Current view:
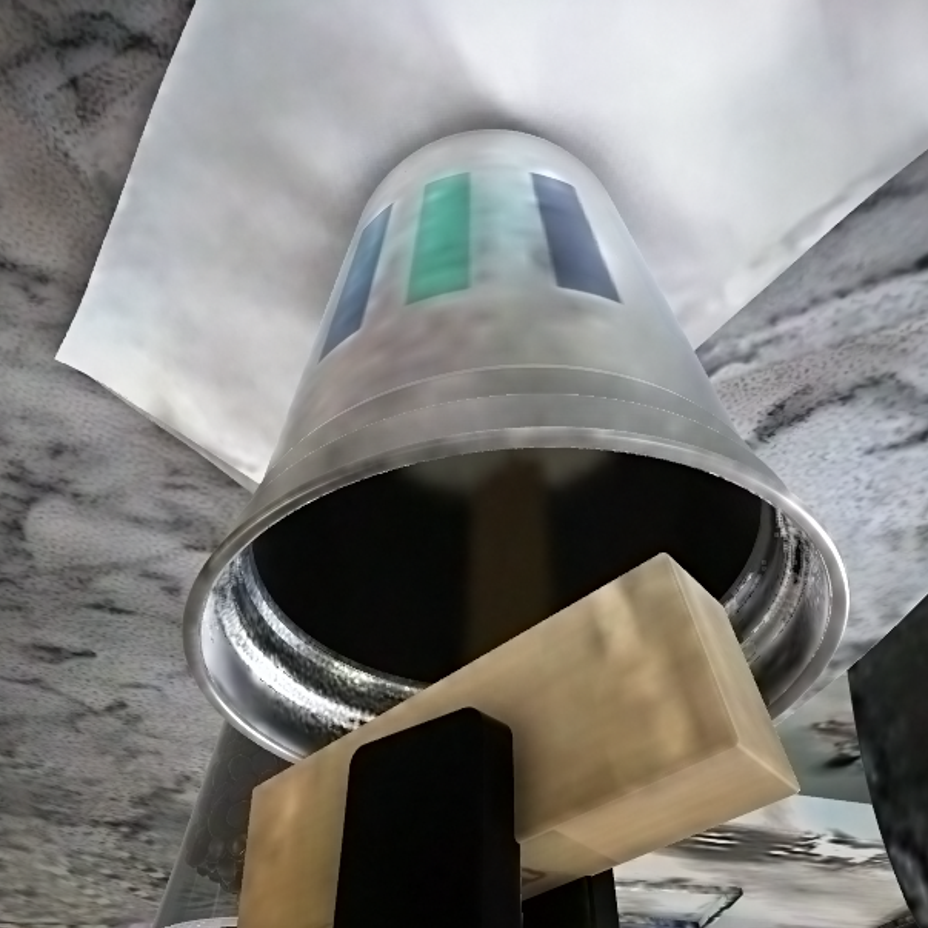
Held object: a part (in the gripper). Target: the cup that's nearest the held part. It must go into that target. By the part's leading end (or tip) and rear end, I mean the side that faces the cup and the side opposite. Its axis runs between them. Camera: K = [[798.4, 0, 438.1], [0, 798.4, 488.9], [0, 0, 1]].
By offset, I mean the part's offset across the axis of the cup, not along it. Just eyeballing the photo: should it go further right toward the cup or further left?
It should go further right.
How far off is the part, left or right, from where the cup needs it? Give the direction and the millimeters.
6.4 mm left
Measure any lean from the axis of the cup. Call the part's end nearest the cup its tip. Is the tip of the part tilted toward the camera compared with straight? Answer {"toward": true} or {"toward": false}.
{"toward": false}
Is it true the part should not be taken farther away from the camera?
No
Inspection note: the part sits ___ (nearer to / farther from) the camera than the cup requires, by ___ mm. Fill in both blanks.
Nearer to, 5.3 mm
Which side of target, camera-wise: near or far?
Near.
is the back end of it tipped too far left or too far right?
right
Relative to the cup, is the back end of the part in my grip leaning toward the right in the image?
Yes
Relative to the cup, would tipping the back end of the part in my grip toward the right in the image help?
No
